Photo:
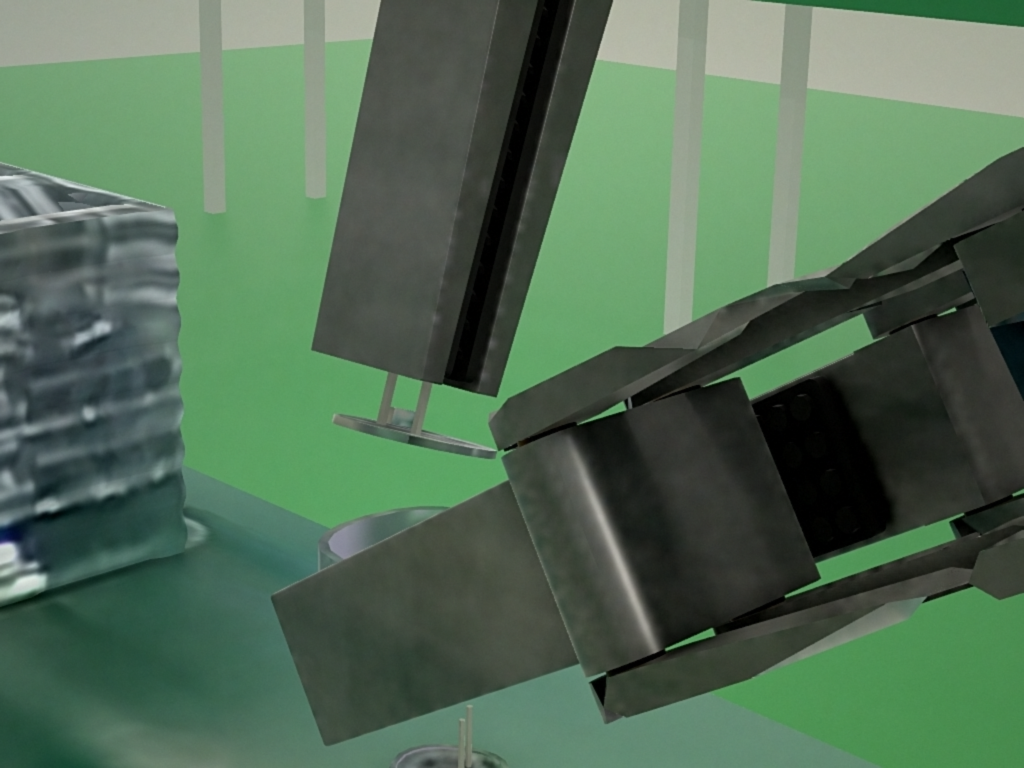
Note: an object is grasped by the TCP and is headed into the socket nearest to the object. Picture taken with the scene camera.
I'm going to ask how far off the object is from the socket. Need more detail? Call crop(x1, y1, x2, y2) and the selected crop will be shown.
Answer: crop(250, 280, 550, 580)
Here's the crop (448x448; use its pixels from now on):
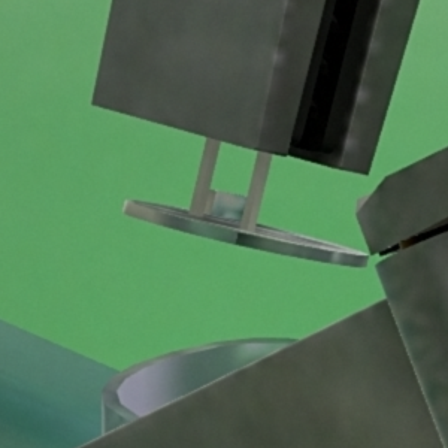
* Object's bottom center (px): [245, 239]
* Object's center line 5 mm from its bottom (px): [257, 187]
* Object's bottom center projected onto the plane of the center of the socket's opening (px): [244, 387]
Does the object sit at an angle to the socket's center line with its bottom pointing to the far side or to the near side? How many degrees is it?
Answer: 15° to the near side
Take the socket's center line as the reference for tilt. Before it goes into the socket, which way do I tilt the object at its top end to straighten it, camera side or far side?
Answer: Camera side
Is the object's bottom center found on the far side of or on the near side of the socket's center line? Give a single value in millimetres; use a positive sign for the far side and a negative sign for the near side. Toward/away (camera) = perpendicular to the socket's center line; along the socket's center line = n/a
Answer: 0.1
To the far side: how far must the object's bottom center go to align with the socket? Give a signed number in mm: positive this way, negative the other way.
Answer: -0.1
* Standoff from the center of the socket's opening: 14.6 mm
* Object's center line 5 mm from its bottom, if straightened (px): [245, 188]
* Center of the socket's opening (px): [245, 387]
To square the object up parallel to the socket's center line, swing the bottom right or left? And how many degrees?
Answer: 13° right
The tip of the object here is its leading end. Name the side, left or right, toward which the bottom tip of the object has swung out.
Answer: left
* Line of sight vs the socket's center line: 68°
